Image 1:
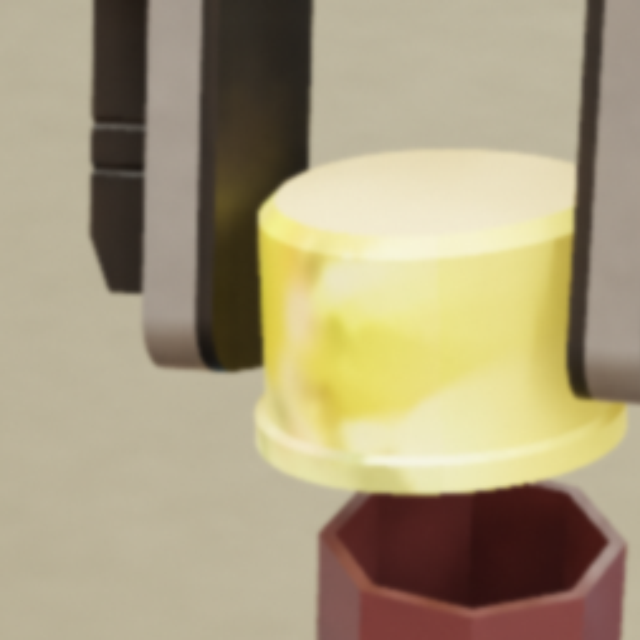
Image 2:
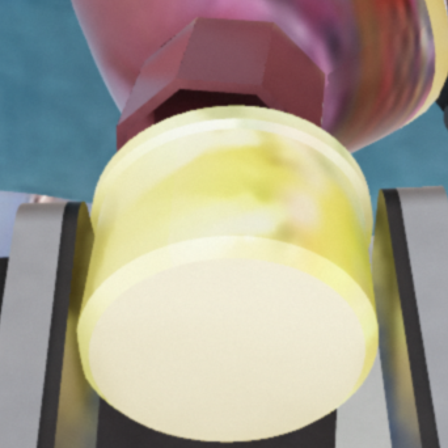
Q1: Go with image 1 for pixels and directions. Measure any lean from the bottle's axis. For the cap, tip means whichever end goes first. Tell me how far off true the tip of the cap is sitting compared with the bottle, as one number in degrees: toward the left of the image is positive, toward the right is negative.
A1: -4°
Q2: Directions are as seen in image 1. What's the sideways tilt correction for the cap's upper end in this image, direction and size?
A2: Right, 4°
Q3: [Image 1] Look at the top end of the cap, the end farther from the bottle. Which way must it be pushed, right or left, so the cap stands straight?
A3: Right
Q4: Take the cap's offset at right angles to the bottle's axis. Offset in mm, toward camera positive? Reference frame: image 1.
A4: -0.9 mm
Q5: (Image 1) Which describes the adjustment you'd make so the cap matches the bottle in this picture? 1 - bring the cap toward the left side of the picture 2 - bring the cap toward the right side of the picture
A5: 2
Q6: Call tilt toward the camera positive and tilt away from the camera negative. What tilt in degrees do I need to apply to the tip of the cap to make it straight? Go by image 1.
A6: -9°
